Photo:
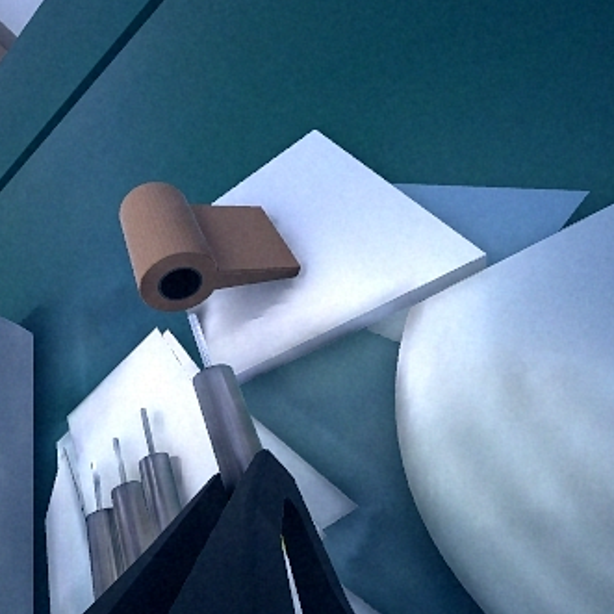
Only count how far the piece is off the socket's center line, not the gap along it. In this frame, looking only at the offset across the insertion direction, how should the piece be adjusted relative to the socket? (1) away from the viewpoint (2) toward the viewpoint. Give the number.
2
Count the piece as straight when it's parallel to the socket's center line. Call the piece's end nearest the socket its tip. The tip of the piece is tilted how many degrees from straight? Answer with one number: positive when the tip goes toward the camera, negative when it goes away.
+2.1°
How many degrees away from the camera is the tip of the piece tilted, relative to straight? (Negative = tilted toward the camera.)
-2.1°
